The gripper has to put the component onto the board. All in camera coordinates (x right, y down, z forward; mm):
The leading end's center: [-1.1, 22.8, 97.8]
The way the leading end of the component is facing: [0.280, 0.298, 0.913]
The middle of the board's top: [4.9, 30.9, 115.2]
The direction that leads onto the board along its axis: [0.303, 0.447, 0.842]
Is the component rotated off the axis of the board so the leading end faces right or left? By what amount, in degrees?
1° left

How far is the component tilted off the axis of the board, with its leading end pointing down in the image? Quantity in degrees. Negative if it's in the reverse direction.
-9

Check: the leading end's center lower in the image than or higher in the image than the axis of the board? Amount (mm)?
1 mm lower
